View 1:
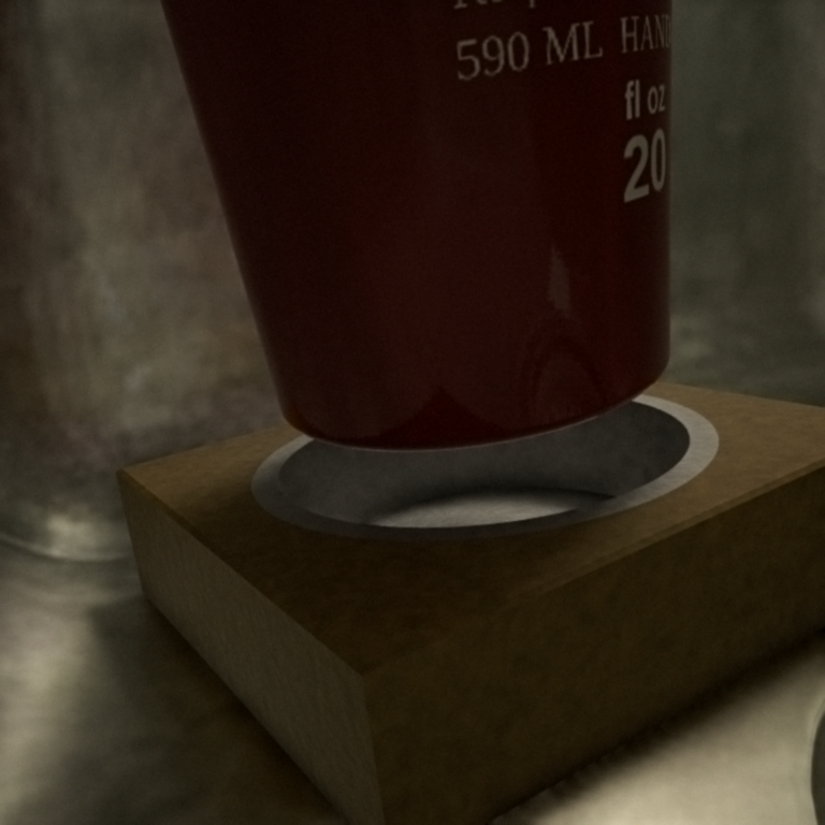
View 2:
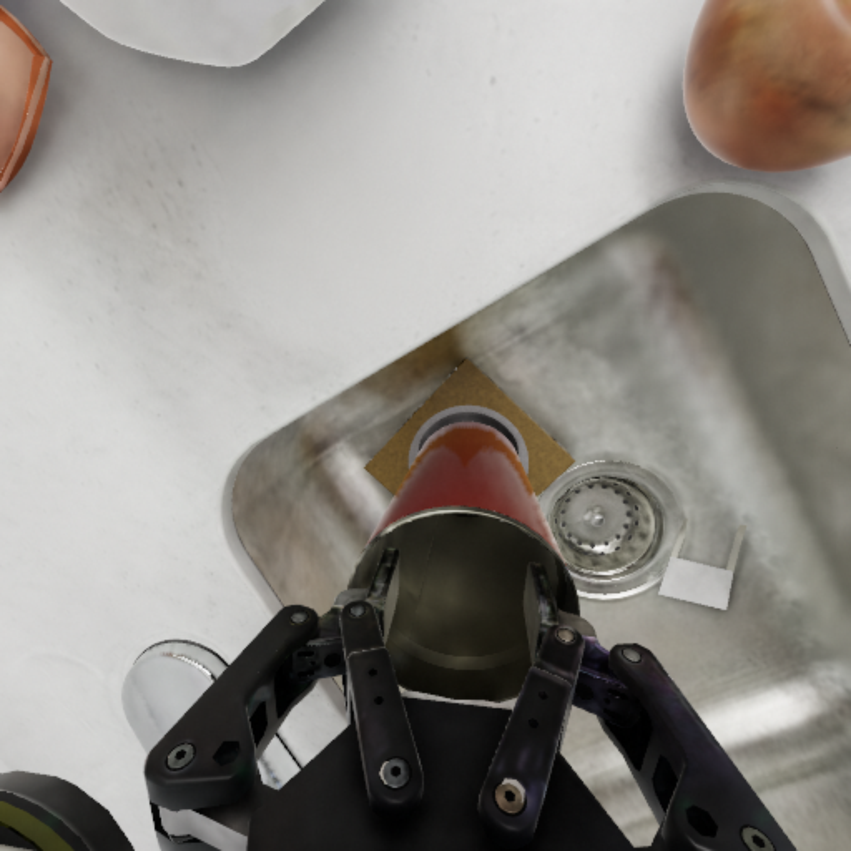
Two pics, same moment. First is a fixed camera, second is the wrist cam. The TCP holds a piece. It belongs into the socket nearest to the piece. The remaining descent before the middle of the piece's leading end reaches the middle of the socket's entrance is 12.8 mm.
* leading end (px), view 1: (471, 379)
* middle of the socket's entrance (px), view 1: (478, 446)
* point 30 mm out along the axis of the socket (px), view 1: (460, 285)
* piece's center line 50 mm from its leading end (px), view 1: (430, 89)
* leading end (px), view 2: (467, 470)
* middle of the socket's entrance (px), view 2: (467, 464)
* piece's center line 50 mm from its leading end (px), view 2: (465, 503)
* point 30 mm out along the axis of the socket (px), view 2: (467, 478)
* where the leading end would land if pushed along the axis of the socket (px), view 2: (467, 464)
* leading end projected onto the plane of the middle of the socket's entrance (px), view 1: (479, 446)

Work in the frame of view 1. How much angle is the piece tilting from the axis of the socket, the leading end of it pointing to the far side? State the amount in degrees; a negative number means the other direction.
+4

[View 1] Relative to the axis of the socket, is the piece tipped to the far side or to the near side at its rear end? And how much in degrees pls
near side, 4°

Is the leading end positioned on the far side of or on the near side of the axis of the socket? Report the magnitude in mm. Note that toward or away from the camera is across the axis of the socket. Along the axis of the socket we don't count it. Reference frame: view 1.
near side, 0.2 mm
